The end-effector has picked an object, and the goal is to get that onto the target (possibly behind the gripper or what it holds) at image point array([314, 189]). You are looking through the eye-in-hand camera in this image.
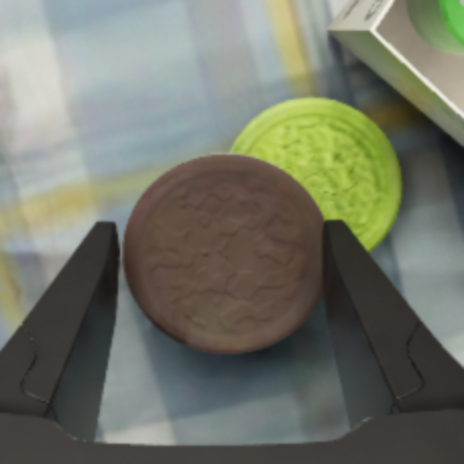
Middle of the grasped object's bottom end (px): (226, 251)
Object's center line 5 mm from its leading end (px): (226, 255)
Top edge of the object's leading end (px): (226, 152)
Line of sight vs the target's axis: 14.6 degrees
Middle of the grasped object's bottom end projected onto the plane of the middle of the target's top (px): (226, 230)
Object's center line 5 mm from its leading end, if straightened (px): (226, 258)
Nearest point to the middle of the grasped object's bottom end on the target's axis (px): (324, 206)
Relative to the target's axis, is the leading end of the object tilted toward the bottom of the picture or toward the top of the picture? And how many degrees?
Down, 7.7 degrees
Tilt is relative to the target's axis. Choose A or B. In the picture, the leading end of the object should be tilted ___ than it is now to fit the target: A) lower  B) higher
B
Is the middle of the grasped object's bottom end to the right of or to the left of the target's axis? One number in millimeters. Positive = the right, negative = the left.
-21.5
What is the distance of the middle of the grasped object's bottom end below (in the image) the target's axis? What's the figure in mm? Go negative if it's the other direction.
10.2
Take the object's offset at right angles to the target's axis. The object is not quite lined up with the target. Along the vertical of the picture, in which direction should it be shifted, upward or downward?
Upward
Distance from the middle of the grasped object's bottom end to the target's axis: 23.8 mm
